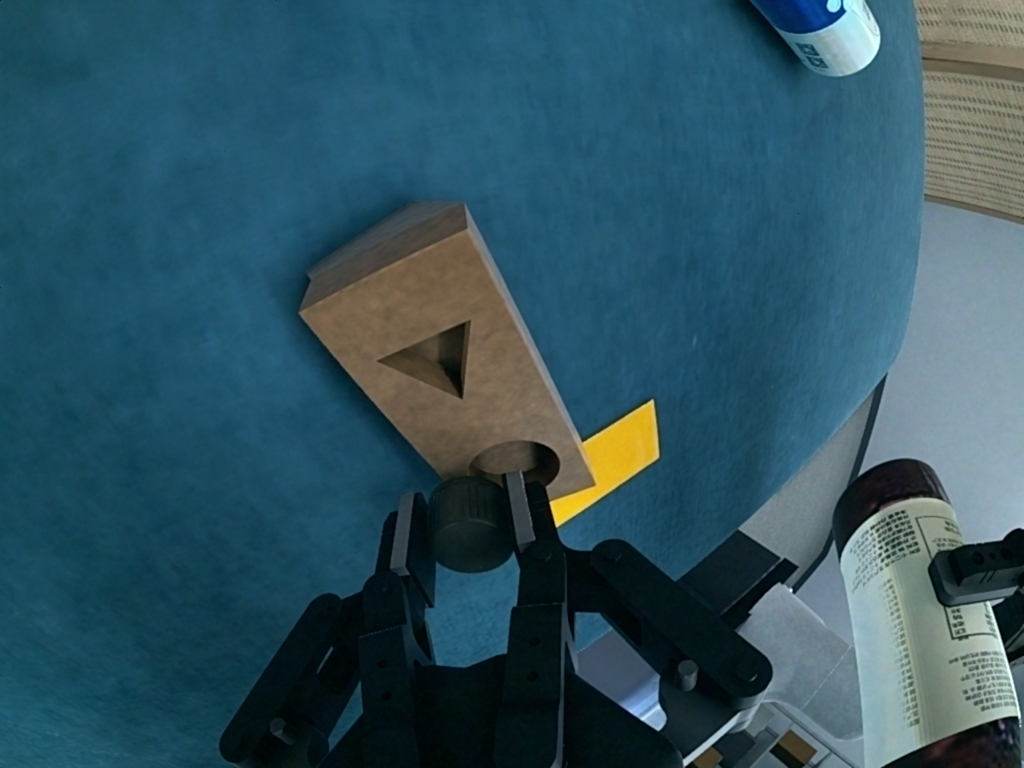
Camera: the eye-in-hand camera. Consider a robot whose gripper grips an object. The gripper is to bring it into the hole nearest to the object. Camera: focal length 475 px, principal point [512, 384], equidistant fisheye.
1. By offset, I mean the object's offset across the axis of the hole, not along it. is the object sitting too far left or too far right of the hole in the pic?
too far left
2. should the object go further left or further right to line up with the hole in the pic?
further right
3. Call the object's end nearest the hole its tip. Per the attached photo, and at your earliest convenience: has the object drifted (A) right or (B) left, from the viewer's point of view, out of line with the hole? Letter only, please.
B
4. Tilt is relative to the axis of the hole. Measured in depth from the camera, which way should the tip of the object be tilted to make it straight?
Toward the camera
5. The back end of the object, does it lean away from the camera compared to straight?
No
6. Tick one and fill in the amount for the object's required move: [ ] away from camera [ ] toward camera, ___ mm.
Toward camera, 1.2 mm
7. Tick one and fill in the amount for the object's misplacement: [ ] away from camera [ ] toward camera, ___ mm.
Away from camera, 1.2 mm
